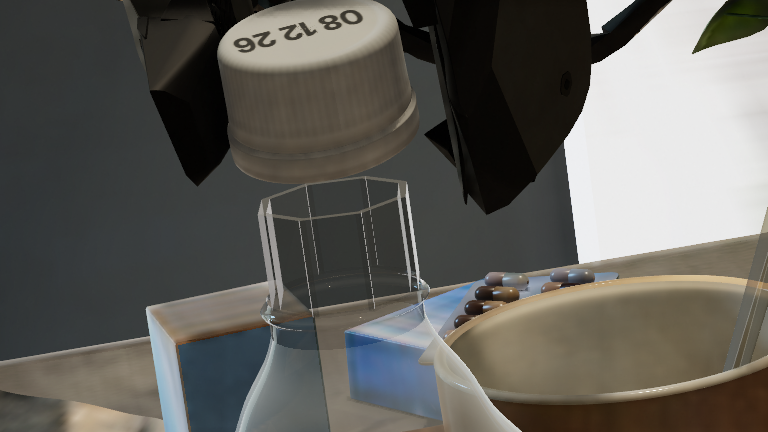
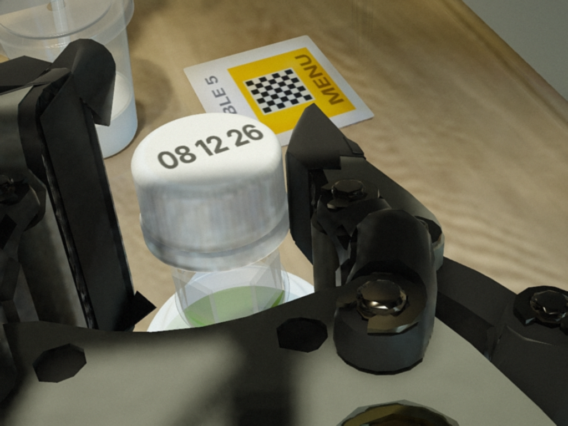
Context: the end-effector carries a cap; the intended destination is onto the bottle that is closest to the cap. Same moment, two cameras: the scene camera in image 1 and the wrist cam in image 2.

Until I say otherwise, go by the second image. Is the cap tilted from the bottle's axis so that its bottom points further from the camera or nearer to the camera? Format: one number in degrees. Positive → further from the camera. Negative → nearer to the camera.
-11
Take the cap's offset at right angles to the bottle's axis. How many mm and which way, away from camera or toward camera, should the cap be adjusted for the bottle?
1.7 mm away from the camera.
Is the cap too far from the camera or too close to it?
Too close to the camera, by 1.7 mm.
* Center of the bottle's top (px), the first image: (332, 197)
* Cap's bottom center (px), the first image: (326, 143)
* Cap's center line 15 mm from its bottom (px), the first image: (311, 62)
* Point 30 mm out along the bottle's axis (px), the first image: (307, 24)
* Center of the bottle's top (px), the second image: (222, 245)
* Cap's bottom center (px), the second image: (218, 227)
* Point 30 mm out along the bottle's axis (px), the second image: (205, 155)
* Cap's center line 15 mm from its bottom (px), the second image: (209, 171)
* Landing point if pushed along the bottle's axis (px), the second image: (222, 251)
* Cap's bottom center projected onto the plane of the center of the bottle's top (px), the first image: (334, 195)
